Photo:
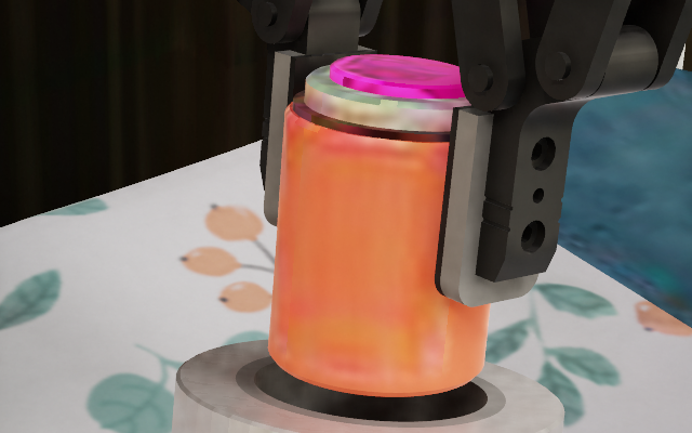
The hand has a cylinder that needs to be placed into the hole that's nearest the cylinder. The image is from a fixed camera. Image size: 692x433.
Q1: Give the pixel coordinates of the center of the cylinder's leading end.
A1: (375, 358)

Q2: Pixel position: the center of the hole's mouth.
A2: (370, 386)

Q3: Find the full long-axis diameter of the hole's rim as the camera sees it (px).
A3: 234 px

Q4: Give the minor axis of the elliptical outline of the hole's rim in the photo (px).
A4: 63 px

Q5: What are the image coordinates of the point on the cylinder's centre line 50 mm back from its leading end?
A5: (397, 119)

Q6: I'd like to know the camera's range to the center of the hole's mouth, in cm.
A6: 40.6 cm

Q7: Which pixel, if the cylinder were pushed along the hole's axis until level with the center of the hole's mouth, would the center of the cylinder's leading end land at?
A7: (373, 386)

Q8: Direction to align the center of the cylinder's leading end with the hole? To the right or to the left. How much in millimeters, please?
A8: 0 mm

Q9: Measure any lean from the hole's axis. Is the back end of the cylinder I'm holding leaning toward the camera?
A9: Yes.

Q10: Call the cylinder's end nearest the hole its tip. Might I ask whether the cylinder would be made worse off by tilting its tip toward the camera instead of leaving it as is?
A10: No

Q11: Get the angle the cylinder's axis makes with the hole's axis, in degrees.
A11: 6°
